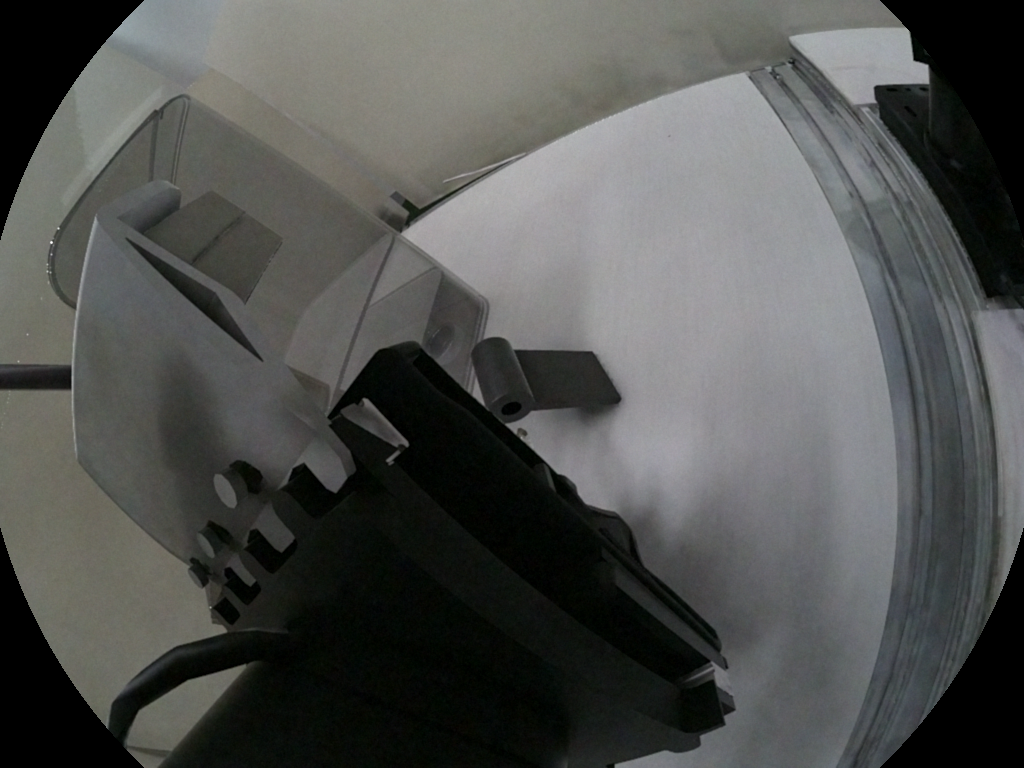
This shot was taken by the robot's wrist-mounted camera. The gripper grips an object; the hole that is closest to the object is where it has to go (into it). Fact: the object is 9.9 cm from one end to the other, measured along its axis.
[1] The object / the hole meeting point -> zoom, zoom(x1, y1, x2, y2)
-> zoom(480, 380, 580, 480)
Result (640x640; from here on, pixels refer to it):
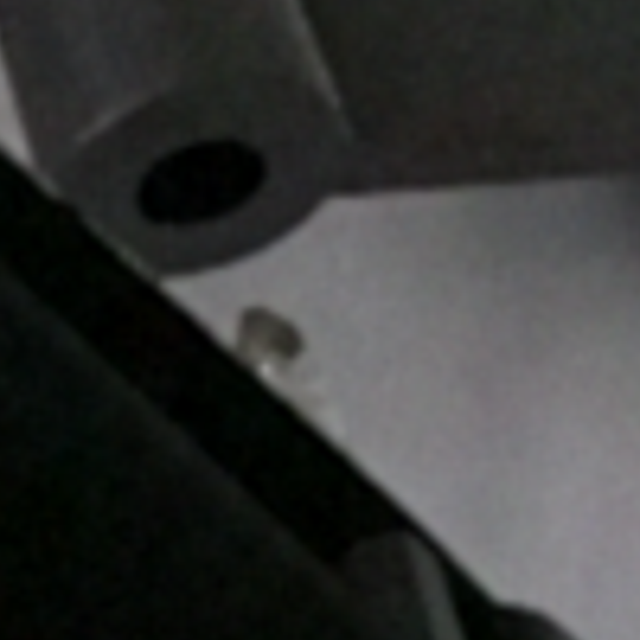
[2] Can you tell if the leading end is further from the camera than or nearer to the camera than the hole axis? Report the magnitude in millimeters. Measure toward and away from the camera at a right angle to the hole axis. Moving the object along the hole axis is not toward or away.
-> further, 7.7 mm
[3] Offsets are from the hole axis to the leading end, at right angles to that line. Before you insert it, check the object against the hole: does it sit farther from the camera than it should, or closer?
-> Farther
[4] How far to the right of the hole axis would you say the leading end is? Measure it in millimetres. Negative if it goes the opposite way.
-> 0.4
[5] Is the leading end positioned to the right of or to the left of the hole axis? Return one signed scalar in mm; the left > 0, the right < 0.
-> -0.4
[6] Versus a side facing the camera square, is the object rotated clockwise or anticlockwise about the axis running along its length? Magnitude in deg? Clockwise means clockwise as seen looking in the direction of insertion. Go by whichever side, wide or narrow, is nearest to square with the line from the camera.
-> Unclear from this view: probably between 47 degrees clockwise and 15 degrees clockwise. I'd look again from closer, or from another side.
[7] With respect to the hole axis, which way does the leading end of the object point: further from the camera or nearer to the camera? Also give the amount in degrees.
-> further, 7 degrees
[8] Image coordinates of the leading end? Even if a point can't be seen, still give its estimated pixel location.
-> (252, 313)
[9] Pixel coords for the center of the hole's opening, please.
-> (201, 183)
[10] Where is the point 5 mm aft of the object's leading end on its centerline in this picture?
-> (269, 358)
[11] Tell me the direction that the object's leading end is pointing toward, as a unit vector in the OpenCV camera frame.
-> [-0.26, -0.62, 0.74]
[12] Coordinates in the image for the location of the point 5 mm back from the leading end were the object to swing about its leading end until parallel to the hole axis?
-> (270, 363)
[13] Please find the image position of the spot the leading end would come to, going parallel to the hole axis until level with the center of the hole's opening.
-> (224, 235)
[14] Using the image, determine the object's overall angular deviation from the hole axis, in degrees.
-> 7 degrees
